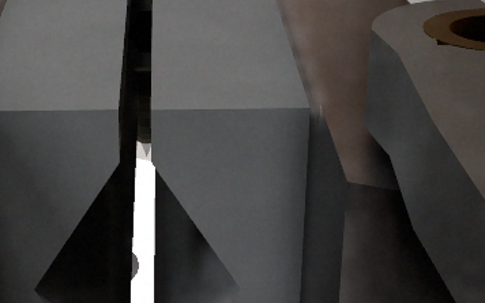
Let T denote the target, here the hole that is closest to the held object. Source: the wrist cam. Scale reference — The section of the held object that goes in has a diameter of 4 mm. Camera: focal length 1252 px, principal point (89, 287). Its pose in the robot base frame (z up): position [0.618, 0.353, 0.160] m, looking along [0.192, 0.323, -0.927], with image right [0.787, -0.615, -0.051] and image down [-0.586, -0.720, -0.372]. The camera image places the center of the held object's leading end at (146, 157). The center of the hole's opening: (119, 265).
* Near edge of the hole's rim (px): (120, 283)
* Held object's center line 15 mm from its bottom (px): (145, 93)
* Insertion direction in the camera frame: [0.05, 0.37, 0.93]
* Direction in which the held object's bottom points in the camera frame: [0.05, 0.32, 0.95]
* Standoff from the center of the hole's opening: 30 mm
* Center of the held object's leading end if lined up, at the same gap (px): (111, 160)
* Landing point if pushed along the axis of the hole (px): (148, 262)
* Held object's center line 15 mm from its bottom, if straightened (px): (145, 86)
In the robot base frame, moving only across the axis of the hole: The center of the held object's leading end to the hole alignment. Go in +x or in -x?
-x
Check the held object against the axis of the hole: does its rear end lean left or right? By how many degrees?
0°
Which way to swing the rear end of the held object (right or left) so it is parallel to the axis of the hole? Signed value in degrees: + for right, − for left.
0
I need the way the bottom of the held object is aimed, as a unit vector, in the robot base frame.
[0.03, 0.05, -1.00]
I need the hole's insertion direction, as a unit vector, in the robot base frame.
[0.00, 0.00, -1.00]
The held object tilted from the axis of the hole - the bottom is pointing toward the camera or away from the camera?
Away
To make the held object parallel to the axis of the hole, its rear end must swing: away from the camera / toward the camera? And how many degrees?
Away, 3°
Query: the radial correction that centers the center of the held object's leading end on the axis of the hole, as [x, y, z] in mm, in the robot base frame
[-3.3, 2.1, 0.0]
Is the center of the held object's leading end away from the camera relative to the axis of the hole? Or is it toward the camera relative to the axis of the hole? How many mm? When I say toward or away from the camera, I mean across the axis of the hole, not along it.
0 mm
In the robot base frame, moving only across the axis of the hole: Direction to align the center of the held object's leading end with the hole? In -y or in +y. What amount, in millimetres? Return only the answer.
+y, 2 mm
